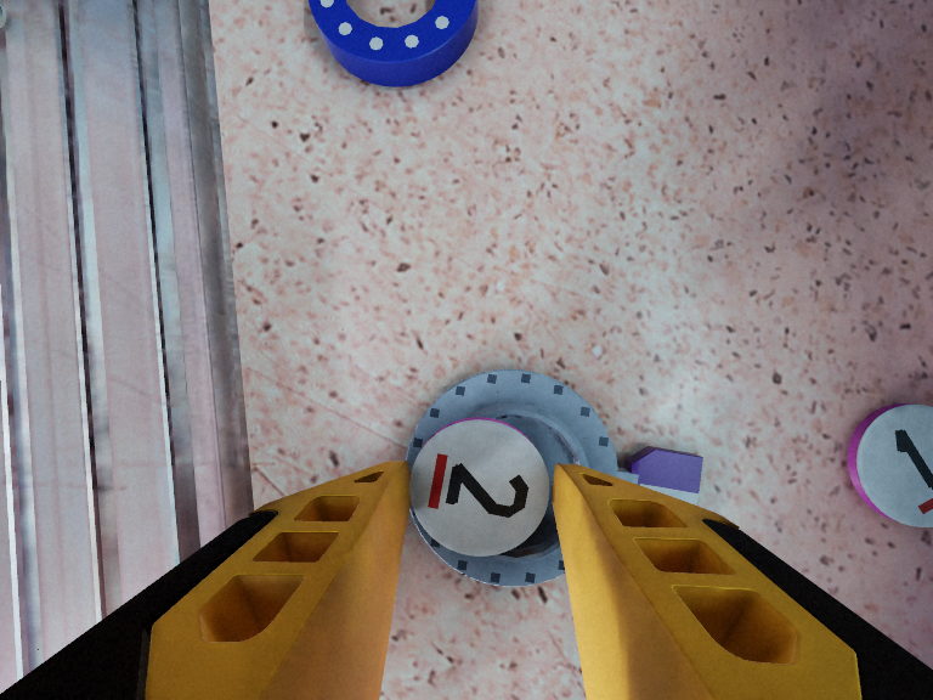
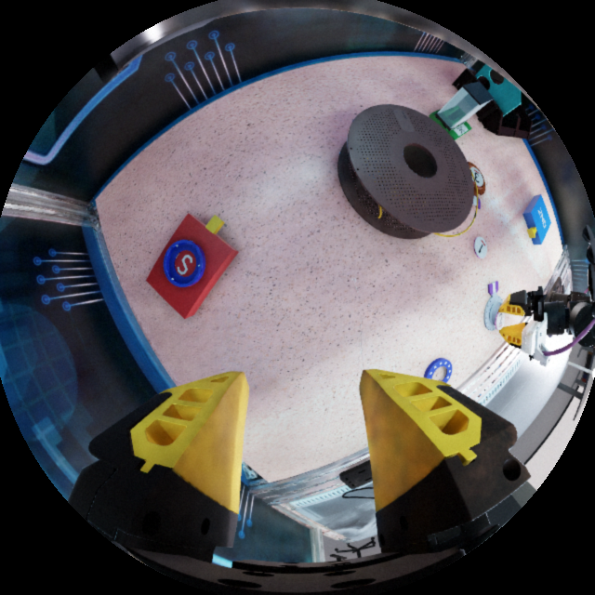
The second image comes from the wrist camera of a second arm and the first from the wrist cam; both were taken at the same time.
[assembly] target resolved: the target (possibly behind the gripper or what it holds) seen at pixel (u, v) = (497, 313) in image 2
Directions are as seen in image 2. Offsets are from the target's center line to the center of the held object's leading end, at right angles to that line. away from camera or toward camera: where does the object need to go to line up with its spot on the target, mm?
toward camera, 4.0 mm

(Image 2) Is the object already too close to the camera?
No

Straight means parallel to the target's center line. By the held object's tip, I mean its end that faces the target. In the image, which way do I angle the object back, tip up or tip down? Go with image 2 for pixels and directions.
Tip up

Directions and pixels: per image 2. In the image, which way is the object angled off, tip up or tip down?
Tip down

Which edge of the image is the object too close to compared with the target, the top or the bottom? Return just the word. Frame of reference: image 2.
bottom

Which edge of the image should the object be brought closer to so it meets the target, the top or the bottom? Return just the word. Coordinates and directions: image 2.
top

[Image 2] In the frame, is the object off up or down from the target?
down

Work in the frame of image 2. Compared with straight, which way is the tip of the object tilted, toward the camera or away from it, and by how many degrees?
Toward the camera, 5°

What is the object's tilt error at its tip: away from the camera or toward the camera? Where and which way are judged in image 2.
The tip is off by 5° toward the camera.

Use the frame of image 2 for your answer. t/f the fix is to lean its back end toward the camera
true
